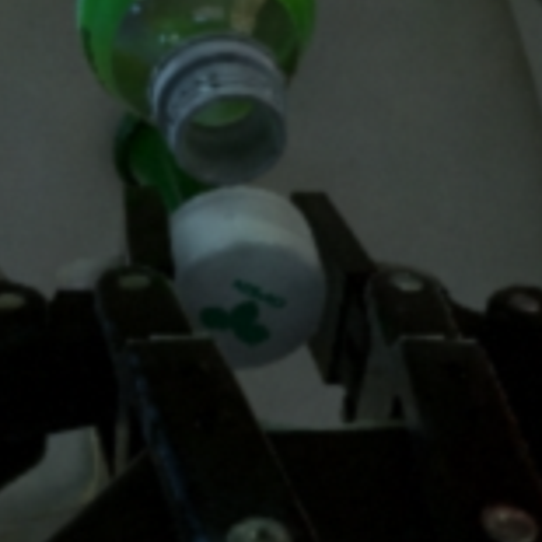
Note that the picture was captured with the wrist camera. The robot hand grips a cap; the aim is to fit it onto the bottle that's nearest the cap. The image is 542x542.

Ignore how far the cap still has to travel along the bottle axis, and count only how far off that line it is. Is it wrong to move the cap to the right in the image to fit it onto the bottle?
No

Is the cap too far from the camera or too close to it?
Too close to the camera, by 2.0 mm.

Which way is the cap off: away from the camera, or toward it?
toward

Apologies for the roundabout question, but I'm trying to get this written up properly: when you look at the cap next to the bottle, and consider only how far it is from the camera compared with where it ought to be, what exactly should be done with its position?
Move it farther from the camera

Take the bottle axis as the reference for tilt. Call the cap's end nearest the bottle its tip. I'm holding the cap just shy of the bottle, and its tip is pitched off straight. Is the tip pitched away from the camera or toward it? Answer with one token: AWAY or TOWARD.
AWAY

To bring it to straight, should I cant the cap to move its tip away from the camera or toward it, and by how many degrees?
Tip toward the camera, 6°

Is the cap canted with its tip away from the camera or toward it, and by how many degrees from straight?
Tip away from the camera, 6°
